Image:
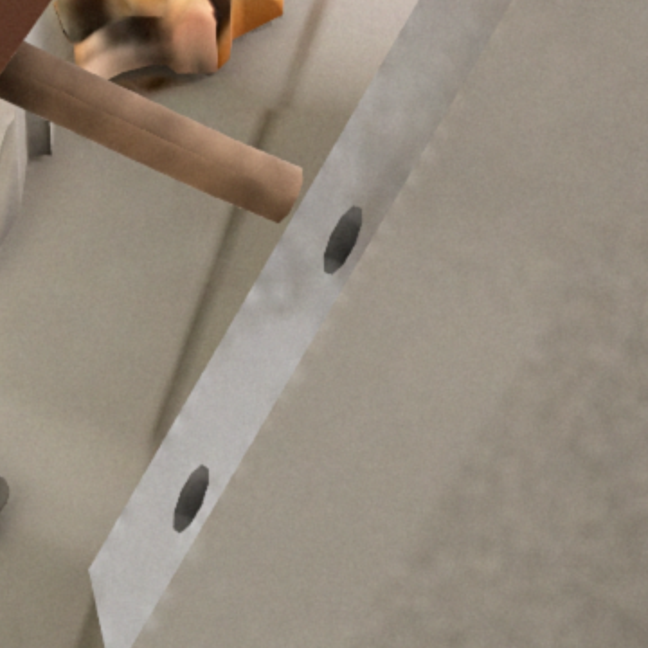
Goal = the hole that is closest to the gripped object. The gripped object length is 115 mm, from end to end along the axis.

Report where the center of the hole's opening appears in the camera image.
x=342, y=239
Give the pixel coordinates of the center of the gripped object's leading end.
x=288, y=195
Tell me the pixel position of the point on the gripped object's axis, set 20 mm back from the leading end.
x=140, y=130
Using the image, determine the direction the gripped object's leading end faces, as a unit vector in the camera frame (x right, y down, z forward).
[0.88, 0.38, 0.28]
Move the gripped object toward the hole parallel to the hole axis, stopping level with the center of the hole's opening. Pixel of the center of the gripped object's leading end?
x=353, y=225
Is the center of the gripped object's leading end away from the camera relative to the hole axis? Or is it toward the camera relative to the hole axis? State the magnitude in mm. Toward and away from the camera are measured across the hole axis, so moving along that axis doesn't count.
1.4 mm toward
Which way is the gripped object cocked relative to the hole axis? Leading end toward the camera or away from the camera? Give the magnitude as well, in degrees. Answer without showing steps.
1° toward
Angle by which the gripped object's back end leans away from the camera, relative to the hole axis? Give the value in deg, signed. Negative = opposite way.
+1
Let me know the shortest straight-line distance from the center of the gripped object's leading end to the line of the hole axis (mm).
2.6
